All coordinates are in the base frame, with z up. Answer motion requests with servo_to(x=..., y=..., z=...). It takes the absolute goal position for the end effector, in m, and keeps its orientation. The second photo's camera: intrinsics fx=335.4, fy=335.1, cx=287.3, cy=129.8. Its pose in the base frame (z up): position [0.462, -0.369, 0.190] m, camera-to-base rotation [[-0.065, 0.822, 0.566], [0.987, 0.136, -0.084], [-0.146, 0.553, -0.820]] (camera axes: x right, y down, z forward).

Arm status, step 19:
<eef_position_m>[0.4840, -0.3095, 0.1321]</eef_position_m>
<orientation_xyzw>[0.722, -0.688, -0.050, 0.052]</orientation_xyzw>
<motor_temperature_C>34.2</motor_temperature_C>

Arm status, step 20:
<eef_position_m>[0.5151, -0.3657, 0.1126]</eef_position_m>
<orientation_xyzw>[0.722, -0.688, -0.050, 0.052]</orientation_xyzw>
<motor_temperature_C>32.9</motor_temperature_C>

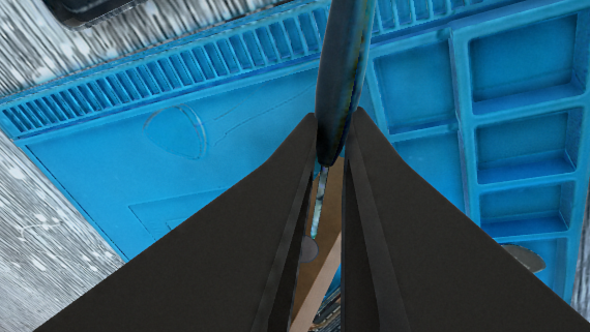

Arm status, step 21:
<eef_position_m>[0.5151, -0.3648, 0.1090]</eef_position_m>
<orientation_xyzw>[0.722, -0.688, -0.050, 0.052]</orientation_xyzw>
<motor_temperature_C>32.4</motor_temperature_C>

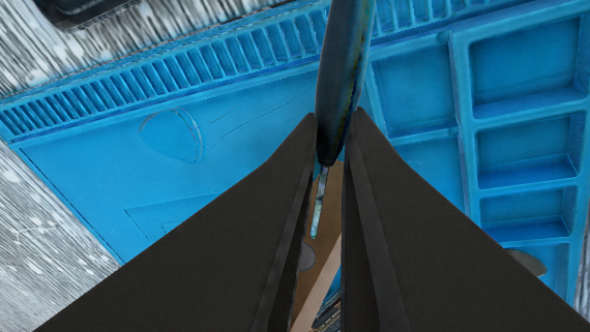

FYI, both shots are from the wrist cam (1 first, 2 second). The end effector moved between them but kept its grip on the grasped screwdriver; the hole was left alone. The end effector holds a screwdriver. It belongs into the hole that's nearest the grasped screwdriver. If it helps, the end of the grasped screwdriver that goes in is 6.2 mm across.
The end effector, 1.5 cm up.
servo_to(x=0.5151, y=-0.3648, z=0.1240)
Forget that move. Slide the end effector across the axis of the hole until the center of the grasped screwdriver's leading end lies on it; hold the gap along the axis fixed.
servo_to(x=0.5150, y=-0.3686, z=0.1058)
